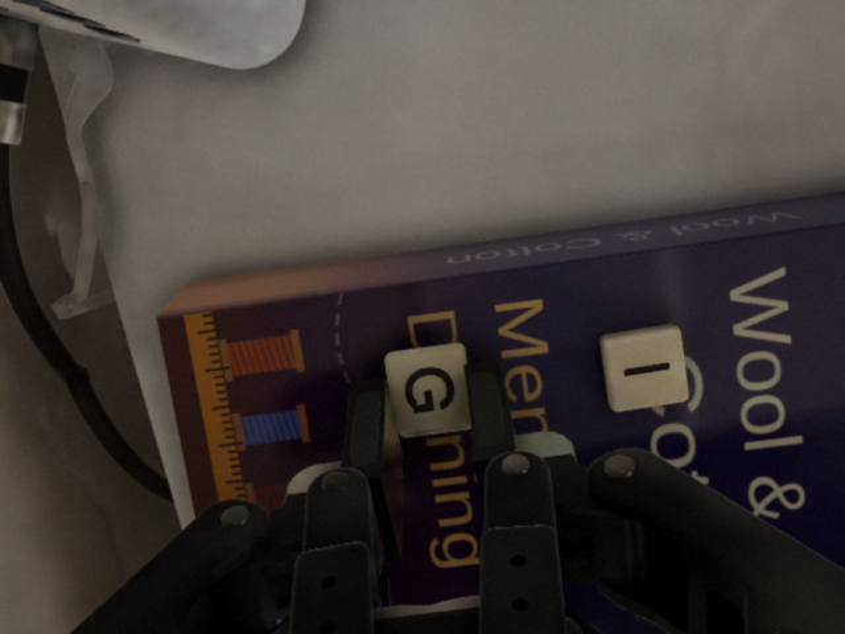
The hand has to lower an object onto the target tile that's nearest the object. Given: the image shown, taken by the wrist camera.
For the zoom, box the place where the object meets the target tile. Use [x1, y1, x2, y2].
[300, 290, 530, 520]
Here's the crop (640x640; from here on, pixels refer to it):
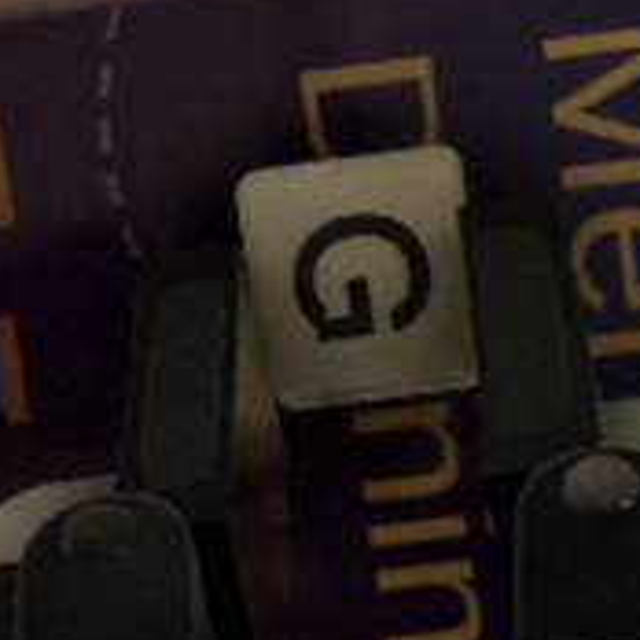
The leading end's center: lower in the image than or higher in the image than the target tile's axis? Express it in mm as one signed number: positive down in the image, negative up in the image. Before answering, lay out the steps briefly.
Leading end at (362, 267), target tile at (369, 298)
Gap along the axis ≈ 5.9 mm
Pushed straight on, it lands at (364, 251)
Its miss has a component of 46.9 px up in the image
Scale that way ≈ 10.95 px/mm
Offset = 46.9 / 10.95 = 4.3 mm
Answer: -4.3
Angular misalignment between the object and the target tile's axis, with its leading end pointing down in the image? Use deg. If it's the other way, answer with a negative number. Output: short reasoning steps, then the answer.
Leading end at (362, 267)
10 mm back along its center line: (358, 285)
If it were straight, that would be at (359, 297)
The difference has a component of 11.7 px up in the image
At about 11.86 px/mm, that's 11.7 / 11.86 = 1.0 mm
Its back end leans asin(1.0 / 10) = 6° that way, so its leading end points down in the image
Answer: 6
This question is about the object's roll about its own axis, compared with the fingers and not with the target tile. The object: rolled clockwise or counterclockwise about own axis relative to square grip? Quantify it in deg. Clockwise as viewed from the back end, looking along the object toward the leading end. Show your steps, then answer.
Across its leading end, its midline runs from (252, 282) to (473, 252)
Square in the fingers, that would run from (252, 282) to (473, 252)
So it's rolled about 0°
Answer: 0°
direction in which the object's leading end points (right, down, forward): [0.04, -0.06, 1.00]
